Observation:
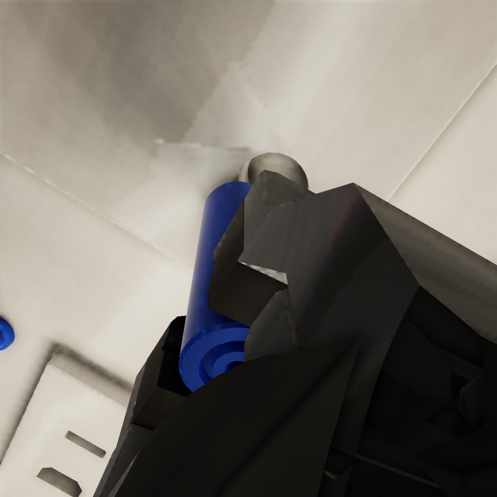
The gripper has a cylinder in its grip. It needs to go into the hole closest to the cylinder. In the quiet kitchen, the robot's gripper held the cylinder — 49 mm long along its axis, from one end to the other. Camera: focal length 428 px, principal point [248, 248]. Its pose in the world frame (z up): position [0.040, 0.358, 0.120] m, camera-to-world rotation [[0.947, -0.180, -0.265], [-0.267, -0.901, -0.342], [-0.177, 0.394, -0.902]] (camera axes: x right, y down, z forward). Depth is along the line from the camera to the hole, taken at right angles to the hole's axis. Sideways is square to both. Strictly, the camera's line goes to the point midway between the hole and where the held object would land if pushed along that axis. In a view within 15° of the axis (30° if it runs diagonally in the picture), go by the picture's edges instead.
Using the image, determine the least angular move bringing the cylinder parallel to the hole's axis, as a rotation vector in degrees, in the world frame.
[-10, -9, 0]
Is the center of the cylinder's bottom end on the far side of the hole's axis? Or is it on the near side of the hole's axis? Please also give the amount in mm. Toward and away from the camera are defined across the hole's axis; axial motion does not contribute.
Far side, 7.9 mm
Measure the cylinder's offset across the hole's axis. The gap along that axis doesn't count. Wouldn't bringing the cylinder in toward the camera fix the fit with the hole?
Yes
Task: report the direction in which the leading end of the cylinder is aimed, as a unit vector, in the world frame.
[-0.16, 0.17, -0.97]
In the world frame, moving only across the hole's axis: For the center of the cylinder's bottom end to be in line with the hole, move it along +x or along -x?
+x
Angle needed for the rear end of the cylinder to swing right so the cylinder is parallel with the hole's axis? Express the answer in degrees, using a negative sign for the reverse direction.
-13
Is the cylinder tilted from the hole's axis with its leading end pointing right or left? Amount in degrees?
Left, 13°
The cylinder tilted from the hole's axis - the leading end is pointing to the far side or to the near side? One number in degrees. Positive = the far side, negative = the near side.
-1
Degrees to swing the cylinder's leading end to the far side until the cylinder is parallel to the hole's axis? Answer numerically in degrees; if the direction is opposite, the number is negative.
1
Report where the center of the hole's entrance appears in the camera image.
[272, 188]
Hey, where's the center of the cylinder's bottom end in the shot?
[237, 212]
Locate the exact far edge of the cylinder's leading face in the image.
[223, 239]
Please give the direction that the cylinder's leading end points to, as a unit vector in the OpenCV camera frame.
[-0.02, -0.50, 0.86]
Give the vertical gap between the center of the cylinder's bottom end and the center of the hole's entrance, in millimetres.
4.8 mm
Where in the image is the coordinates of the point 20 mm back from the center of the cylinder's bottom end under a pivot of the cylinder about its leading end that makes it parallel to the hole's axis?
[217, 246]
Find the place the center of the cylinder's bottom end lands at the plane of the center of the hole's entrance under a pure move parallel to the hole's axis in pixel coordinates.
[241, 206]
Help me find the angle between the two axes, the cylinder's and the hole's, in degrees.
13°
